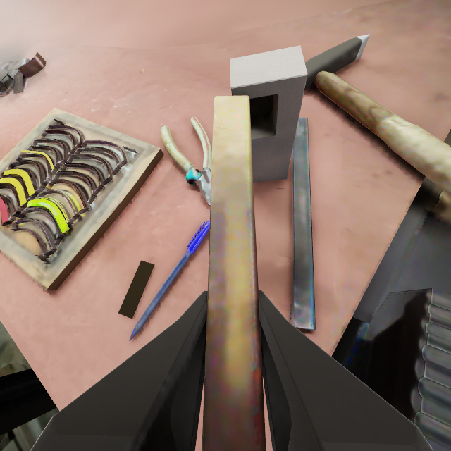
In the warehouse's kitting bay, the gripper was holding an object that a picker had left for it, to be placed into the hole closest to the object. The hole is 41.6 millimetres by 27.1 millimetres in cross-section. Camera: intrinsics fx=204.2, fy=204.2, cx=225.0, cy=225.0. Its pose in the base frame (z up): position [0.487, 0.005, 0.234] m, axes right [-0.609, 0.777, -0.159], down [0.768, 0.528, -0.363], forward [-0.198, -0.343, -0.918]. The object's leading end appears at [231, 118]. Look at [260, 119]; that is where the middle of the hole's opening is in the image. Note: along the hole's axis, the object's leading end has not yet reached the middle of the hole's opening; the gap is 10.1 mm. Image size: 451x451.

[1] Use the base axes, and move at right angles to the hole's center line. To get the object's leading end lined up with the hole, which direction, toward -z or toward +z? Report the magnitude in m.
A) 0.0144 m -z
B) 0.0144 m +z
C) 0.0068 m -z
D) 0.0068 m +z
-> A
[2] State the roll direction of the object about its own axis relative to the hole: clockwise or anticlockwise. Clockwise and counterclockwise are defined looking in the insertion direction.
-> clockwise
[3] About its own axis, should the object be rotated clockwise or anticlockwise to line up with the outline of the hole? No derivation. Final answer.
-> anticlockwise
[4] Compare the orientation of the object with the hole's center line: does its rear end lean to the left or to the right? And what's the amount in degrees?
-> left, 1.5°
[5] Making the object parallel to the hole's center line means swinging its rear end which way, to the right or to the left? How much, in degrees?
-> right, 1.5°
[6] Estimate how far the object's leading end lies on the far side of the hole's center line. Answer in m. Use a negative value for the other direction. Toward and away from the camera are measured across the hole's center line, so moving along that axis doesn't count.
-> -0.0144
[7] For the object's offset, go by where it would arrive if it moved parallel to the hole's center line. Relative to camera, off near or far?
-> Near
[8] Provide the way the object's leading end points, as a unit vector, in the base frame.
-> [-0.79, -0.61, 0.02]
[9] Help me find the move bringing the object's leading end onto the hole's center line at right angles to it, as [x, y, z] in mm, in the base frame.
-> [-14.9, 18.3, -14.4]
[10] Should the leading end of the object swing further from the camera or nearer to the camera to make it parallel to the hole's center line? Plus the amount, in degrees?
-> further, 1.2°
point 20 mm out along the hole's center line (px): [262, 137]
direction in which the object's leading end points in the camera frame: [0.01, -0.94, 0.35]
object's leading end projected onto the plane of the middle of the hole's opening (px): [231, 108]
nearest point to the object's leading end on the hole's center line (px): [261, 128]
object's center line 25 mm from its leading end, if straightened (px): [232, 142]
